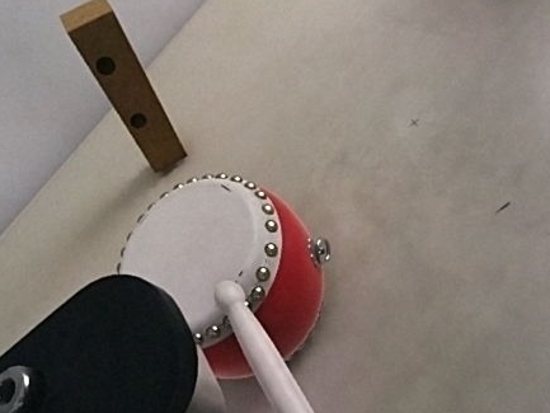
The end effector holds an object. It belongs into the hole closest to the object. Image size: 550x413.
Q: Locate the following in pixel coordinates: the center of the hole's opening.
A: (105, 66)
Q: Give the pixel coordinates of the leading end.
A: (221, 283)
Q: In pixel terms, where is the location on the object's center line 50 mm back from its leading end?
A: (269, 367)
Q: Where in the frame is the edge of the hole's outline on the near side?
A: (101, 57)
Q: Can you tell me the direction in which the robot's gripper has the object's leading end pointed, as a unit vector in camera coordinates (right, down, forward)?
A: [-0.48, -0.72, 0.50]
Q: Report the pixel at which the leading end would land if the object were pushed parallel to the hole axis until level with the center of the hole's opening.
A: (105, 65)
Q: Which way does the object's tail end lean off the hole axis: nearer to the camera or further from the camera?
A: further
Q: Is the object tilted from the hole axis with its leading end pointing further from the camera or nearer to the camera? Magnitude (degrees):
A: nearer, 5 degrees
